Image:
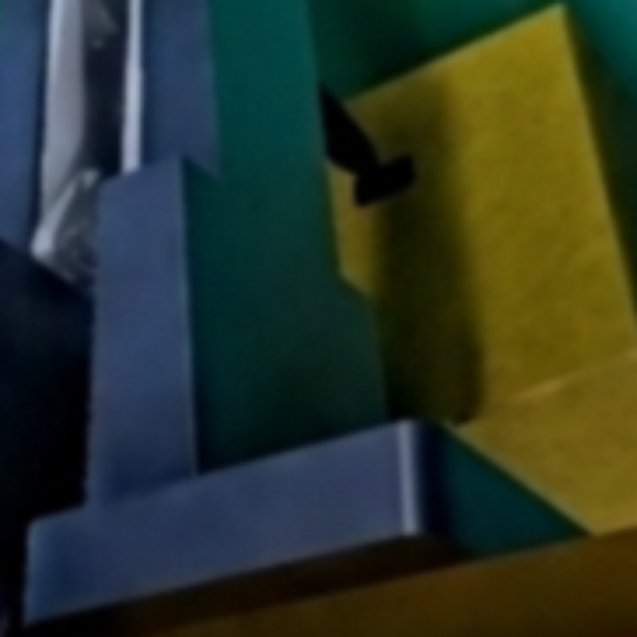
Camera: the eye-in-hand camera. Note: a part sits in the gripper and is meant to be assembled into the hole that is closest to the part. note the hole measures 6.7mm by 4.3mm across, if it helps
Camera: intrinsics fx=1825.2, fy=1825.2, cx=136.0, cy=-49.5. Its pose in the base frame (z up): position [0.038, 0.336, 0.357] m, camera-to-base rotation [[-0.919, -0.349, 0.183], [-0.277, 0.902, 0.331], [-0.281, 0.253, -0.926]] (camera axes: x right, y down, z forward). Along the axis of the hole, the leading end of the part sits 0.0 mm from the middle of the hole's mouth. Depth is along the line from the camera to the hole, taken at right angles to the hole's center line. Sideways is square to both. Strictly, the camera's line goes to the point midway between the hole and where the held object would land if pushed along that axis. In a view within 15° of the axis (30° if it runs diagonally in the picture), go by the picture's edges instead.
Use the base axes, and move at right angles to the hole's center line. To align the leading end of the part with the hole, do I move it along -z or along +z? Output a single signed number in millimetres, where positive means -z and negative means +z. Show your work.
Move right ≈ 0.4 mm, along [-0.47, -0.81, -0.36]
Move to the far side ≈ -1.5 mm, along [0.60, 0.01, -0.80]
z: 0.4 × -0.36 + -1.5 × -0.8 = 1.1 mm
=> -1.1

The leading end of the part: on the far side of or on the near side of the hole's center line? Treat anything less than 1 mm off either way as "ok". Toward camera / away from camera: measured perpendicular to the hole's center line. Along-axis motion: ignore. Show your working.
Leading end at [373, 176], hole at [383, 181]
Gap along the axis ≈ 0.0 mm
Pushed straight in, it lands at [373, 176]
Its miss has a component of 10.4 px to the far side
Scale that way ≈ 6.83 px/mm
Offset = 10.4 / 6.83 = 1.5 mm
=> far side

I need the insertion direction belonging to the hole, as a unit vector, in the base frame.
[-0.65, 0.59, -0.47]

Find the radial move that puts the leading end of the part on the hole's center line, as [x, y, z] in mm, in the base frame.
[-1.1, -0.3, 1.1]

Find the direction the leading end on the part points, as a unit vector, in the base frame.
[-0.66, 0.59, -0.47]
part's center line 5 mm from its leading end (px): [347, 146]
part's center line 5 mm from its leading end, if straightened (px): [347, 146]
